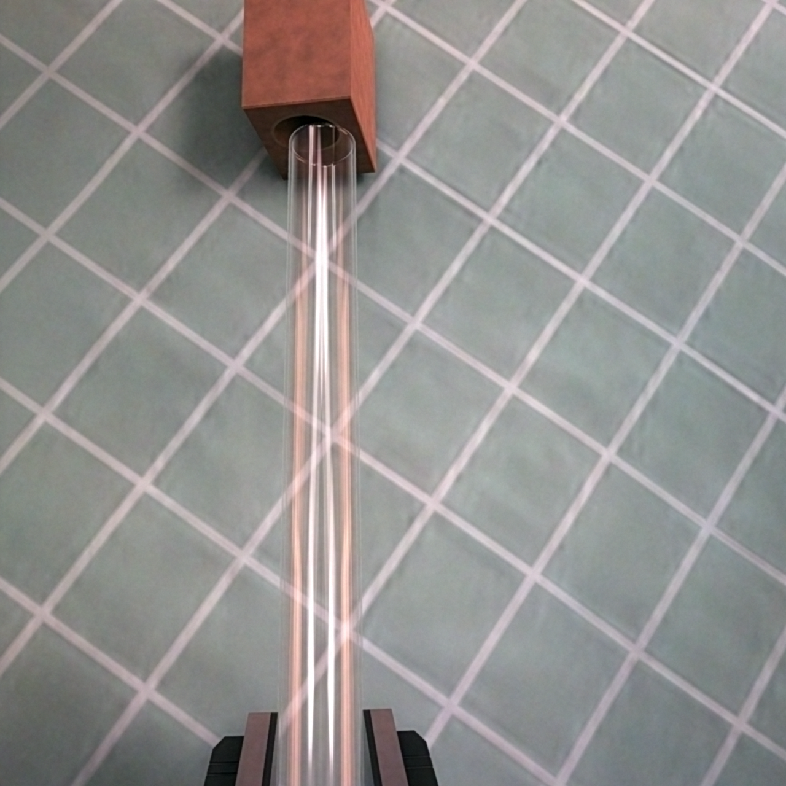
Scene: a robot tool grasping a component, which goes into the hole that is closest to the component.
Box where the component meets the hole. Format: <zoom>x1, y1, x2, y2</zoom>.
<zoom>140, 10, 570, 440</zoom>
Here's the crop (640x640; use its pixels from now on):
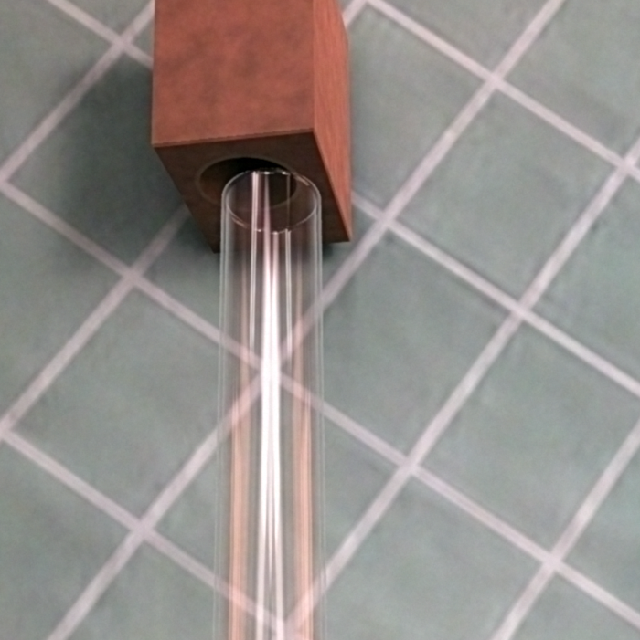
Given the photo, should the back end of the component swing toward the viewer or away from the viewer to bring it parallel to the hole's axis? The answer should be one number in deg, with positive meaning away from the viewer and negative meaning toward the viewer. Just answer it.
8
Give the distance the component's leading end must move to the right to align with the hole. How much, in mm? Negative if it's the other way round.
-5
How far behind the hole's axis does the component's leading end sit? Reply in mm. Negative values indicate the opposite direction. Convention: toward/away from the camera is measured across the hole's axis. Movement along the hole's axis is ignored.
-12
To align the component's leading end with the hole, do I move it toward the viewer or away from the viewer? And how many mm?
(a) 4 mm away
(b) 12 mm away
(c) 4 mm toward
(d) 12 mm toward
b
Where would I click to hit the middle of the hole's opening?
x=248, y=184
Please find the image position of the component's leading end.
x=271, y=199
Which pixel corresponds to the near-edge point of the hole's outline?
x=247, y=157
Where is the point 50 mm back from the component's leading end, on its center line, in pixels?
x=270, y=418
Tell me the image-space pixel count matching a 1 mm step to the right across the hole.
4.7
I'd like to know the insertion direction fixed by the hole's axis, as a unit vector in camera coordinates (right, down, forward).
[-0.02, -0.97, 0.23]
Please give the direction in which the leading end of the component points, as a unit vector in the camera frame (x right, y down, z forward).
[-0.03, -0.93, 0.36]
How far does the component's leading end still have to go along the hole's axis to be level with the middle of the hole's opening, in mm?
11 mm
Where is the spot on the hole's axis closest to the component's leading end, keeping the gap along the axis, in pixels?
x=248, y=228
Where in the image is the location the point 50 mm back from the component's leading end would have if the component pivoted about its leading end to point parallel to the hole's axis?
x=271, y=434
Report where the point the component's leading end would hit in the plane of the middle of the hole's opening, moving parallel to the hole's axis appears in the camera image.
x=271, y=152
